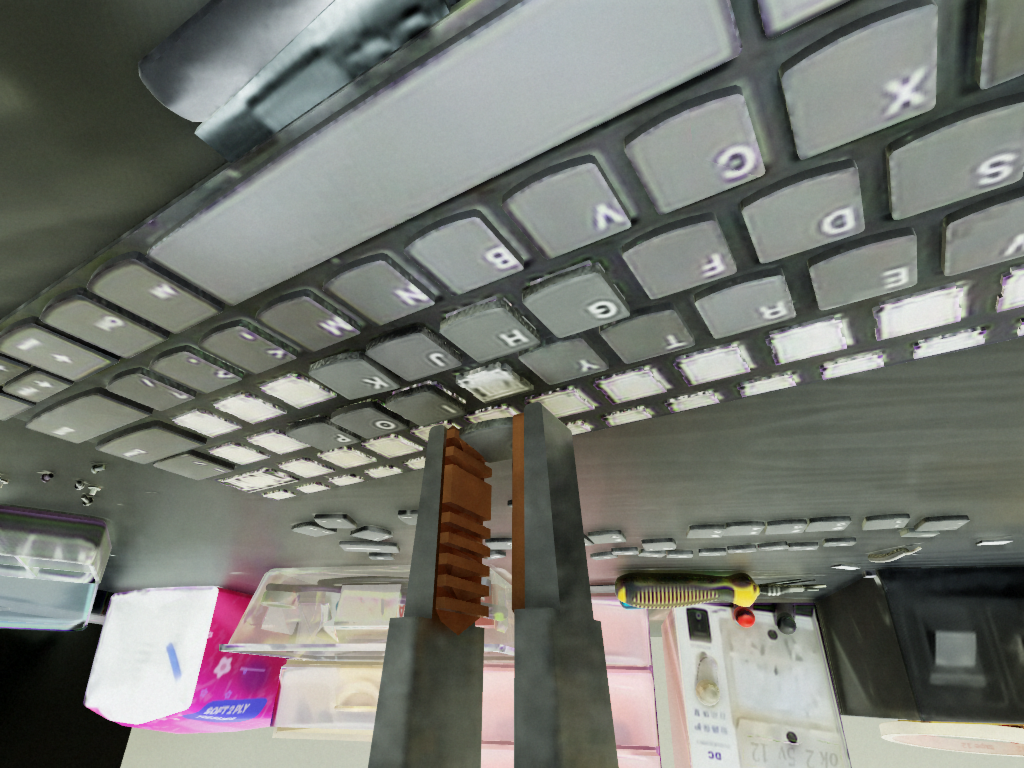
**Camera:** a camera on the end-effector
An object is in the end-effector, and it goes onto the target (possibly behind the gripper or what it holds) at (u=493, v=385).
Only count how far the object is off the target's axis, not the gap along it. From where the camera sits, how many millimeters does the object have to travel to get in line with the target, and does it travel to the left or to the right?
2 mm, to the left

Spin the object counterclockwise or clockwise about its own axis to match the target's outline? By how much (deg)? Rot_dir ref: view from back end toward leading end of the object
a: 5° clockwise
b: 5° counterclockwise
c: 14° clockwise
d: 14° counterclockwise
b

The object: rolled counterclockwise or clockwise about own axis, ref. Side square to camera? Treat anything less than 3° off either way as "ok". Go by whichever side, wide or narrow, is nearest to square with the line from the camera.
counterclockwise

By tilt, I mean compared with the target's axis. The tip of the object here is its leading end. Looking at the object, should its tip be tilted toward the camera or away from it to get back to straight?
toward

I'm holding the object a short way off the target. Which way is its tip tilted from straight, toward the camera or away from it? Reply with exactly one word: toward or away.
away

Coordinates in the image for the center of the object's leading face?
x=502, y=436

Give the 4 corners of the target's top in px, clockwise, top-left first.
x=452, y=380, x=502, y=365, x=533, y=390, x=485, y=403

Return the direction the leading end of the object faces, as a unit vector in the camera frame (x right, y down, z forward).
[0.04, -0.84, 0.54]

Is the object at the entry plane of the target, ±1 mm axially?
no

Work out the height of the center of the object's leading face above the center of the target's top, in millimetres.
13 mm

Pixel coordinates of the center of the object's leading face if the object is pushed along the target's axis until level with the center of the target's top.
x=503, y=385
